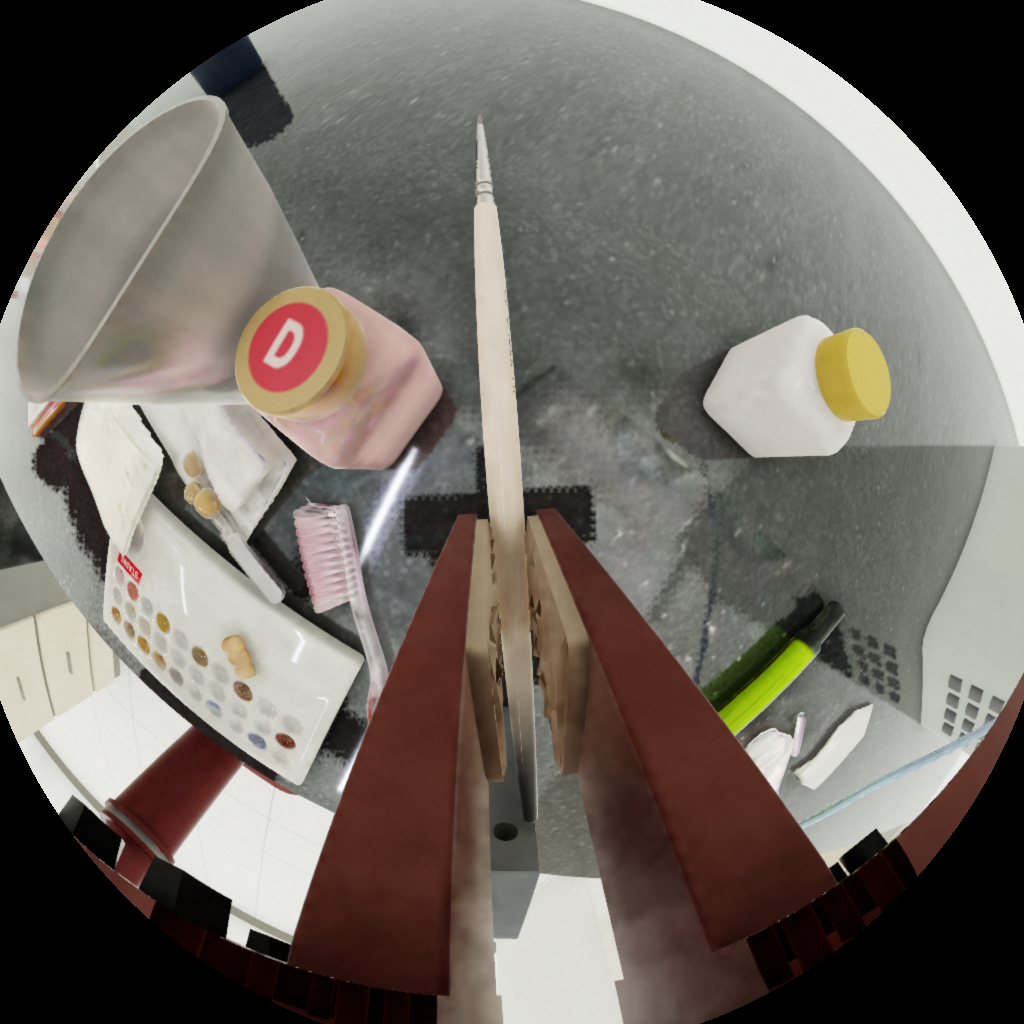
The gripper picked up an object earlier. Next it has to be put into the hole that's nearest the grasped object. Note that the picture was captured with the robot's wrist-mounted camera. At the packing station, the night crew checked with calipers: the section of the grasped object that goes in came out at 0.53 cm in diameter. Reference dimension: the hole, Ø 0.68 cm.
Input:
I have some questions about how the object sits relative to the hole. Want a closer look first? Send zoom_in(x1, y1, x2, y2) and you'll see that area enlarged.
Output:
zoom_in(470, 730, 610, 870)
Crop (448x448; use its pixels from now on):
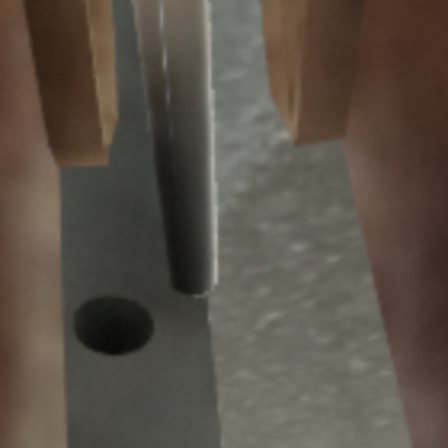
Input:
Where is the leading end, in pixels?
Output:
[194, 287]
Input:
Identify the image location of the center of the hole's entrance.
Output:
[112, 325]
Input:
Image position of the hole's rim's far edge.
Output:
[119, 296]
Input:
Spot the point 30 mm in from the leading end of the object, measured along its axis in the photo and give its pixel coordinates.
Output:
[174, 50]
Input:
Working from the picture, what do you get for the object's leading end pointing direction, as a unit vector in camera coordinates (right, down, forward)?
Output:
[0.07, 0.99, 0.10]
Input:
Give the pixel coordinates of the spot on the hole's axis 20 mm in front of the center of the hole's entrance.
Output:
[134, 181]
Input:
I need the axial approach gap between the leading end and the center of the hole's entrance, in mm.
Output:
2 mm
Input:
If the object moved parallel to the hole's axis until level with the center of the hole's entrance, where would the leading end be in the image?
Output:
[190, 302]
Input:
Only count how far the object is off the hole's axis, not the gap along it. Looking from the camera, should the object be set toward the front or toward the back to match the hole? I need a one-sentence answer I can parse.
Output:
It should be set toward the front.
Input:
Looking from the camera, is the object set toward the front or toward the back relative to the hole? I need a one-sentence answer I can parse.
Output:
It is set toward the back.
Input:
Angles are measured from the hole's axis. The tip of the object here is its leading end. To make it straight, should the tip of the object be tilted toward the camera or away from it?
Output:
The tip should be tilted 2° toward the camera.
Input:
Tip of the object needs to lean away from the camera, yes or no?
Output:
No
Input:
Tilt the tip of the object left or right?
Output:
Left
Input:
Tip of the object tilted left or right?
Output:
Right
